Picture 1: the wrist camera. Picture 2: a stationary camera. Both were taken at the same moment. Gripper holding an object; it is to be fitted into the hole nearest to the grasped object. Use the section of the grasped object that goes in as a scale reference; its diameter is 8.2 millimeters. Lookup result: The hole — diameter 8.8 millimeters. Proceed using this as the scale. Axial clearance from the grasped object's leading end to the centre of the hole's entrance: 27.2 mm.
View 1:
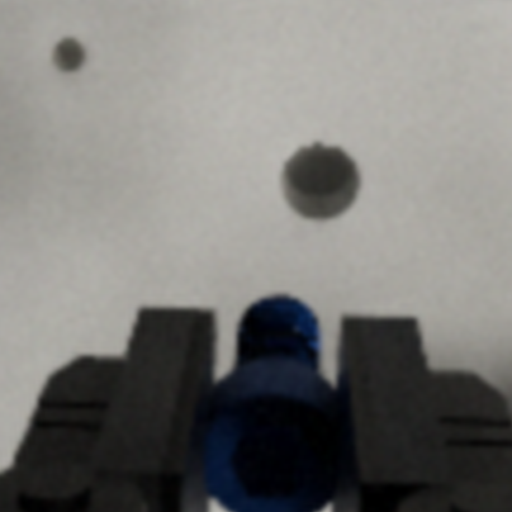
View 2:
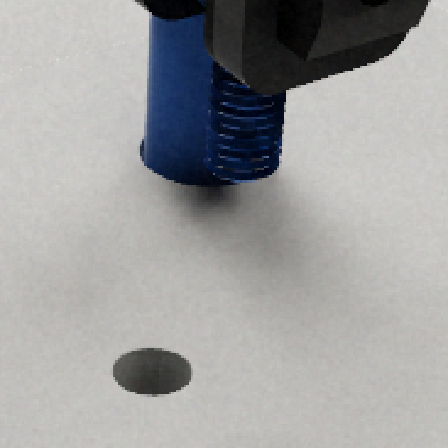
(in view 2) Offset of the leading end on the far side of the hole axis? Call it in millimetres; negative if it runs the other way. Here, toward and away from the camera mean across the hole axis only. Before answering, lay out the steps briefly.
View 2: leading end at (241, 164), hole at (152, 371)
View 1: leading end at (278, 331), hole at (319, 182)
Let g be the gap along the axis, d the offset away from view 2's camera, and s the offset to the right in view 2
s ≈ 8.6 mm
In view 2 it looks 22.6 mm out along the axis: 0.81 g + 0.59 d - 0.01 s = 22.6
In view 1 it looks -4.8 mm across the axis (right is positive): 0.76 d - 0.65 s = -4.8
Solving: g = 27.3 mm, d = 1.0 mm
Final answer: 1.0

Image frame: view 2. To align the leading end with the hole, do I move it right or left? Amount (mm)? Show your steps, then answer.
Leading end at (241, 164), hole at (152, 371)
Gap along the axis ≈ 27.2 mm
Pushed straight in, it lands at (228, 368)
Its miss has a component of 76.0 px right
Scale that way ≈ 8.84 px/mm
Offset = 76.0 / 8.84 = 8.6 mm
Final answer: 8.6 mm left

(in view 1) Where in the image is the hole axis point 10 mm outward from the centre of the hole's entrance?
(320, 209)

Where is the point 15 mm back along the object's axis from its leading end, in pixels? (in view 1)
(275, 395)

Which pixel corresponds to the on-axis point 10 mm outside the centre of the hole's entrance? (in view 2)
(155, 297)

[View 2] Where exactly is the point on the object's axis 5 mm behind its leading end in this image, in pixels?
(245, 124)

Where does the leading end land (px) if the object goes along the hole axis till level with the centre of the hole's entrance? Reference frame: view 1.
(280, 243)

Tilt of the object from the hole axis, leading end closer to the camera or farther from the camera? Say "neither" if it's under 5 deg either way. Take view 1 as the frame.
neither

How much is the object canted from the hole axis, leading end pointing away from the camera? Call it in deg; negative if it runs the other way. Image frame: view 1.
-1
